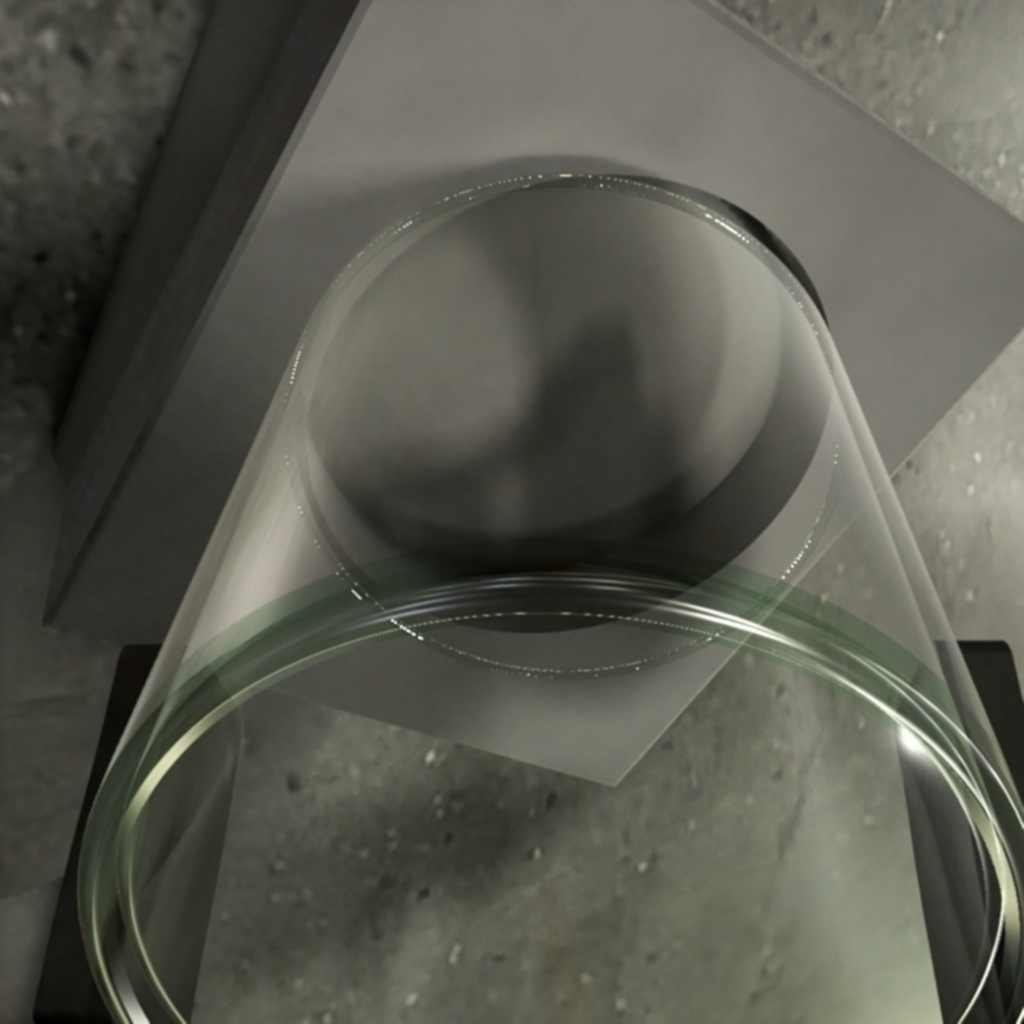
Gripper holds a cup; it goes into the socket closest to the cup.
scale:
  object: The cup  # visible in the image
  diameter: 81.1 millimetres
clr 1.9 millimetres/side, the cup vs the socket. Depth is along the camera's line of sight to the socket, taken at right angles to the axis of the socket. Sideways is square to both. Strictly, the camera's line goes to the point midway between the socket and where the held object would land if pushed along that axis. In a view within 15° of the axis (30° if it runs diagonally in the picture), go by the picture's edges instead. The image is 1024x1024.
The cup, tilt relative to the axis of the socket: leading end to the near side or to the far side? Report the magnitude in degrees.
12° to the far side

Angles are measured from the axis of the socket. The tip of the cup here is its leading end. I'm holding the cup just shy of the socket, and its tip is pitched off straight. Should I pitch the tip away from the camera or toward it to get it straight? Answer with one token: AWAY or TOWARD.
TOWARD

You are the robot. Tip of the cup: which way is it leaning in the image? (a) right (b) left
a

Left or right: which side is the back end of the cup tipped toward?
Left

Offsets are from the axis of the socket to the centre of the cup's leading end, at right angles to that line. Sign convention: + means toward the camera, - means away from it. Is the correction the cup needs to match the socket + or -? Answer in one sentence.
The correction is -.

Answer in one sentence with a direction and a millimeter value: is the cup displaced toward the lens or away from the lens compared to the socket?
It is displaced 8 mm toward the lens.

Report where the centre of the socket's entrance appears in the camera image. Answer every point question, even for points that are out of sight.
[577, 434]

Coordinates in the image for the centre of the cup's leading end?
[562, 452]

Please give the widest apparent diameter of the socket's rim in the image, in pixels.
542

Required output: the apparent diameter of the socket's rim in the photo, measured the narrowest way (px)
438

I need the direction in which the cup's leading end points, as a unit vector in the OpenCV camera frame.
[0.05, -0.50, 0.86]

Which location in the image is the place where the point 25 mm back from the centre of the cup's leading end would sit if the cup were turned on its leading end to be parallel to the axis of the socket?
[606, 560]

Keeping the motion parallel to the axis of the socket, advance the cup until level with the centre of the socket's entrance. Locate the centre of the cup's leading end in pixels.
[542, 403]
